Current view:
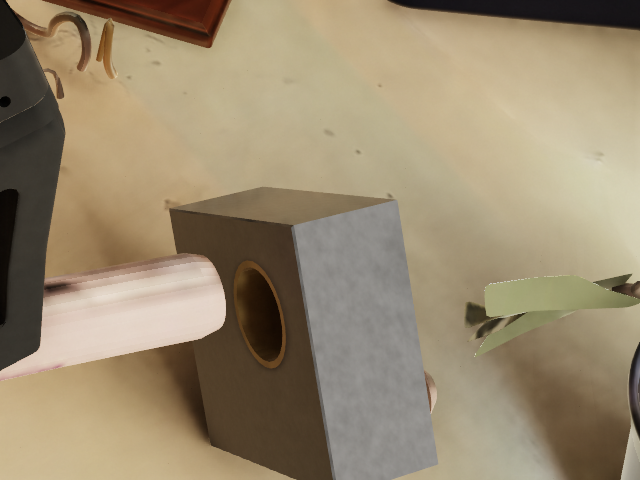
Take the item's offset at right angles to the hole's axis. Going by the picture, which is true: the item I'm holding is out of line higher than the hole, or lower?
higher
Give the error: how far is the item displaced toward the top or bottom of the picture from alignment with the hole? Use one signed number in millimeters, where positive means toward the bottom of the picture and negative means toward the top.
-9.5 mm
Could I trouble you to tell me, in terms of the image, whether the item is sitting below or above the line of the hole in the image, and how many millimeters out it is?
Above, 9.5 mm
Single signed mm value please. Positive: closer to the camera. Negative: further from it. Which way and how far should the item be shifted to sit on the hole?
-9.2
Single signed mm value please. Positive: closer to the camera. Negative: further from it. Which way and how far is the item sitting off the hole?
9.2
